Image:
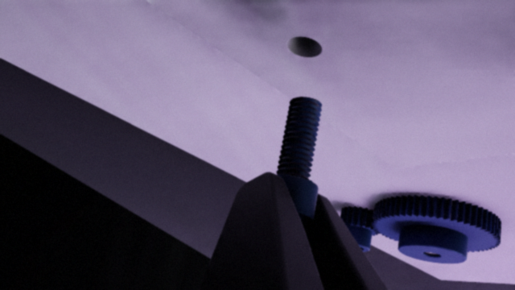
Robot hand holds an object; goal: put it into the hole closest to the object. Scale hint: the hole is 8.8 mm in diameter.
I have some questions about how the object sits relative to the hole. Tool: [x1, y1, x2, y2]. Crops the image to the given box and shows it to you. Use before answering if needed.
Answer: [200, 0, 430, 230]
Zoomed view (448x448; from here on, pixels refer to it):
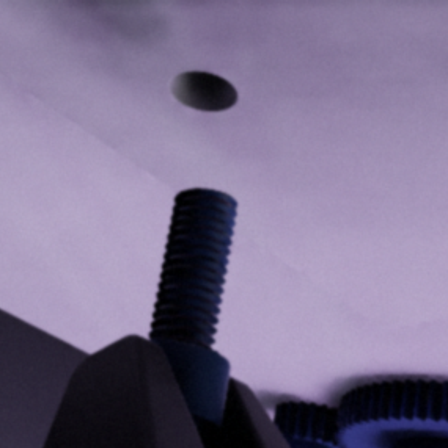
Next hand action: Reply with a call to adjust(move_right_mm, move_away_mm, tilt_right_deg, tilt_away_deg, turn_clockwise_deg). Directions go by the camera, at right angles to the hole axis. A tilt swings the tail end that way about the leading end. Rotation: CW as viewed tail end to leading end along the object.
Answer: adjust(-3.4, 0.4, -2, -4, 0)
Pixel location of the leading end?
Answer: (206, 201)
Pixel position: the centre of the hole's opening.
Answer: (202, 92)
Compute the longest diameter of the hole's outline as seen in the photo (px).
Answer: 68
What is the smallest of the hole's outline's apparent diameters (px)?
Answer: 37
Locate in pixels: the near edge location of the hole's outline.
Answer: (206, 73)
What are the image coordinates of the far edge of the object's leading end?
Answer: (203, 213)
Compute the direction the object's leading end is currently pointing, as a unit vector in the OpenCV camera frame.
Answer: [0.19, -0.93, 0.31]
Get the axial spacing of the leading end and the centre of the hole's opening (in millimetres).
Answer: 15.5
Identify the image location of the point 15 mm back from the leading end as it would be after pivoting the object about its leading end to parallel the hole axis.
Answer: (183, 312)
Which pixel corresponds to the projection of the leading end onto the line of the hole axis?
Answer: (179, 197)
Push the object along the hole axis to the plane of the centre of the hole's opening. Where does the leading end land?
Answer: (228, 96)
